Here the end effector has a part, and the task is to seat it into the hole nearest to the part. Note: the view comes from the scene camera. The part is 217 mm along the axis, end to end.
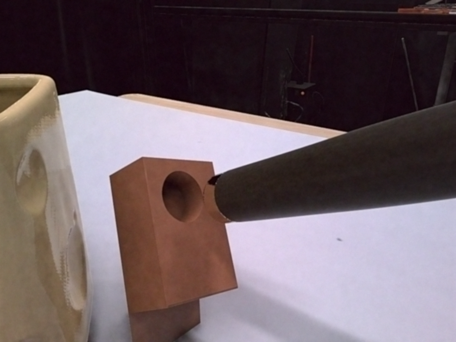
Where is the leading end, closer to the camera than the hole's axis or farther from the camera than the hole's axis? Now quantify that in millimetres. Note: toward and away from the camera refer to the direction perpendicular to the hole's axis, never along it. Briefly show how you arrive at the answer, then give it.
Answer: Leading end at [222, 198], hole at [183, 196]
Gap along the axis ≈ 16.8 mm
Pushed straight in, it lands at [192, 209]
Its miss has a component of 4.0 px farther from the camera
Scale that way ≈ 1.85 px/mm
Offset = 4.0 / 1.85 = 2.2 mm
So: 2.2 mm farther
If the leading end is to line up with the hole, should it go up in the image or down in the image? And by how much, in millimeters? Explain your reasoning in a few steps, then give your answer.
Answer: Leading end at [222, 198], hole at [183, 196]
Gap along the axis ≈ 16.8 mm
Pushed straight in, it lands at [192, 209]
Its miss has a component of 15.6 px down in the image
Scale that way ≈ 2.52 px/mm
Offset = 15.6 / 2.52 = 6.2 mm
So: 6.2 mm up
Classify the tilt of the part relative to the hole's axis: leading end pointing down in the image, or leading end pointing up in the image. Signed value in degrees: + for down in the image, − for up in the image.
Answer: -3
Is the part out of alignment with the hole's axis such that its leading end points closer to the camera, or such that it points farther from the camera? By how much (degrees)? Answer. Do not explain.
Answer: 14 deg farther
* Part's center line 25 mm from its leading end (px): [264, 187]
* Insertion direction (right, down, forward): [-0.71, 0.30, 0.64]
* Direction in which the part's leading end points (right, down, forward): [-0.56, 0.20, 0.81]
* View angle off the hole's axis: 43 deg
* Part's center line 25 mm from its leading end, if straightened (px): [275, 178]
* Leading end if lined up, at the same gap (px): [212, 184]
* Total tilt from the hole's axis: 15 deg
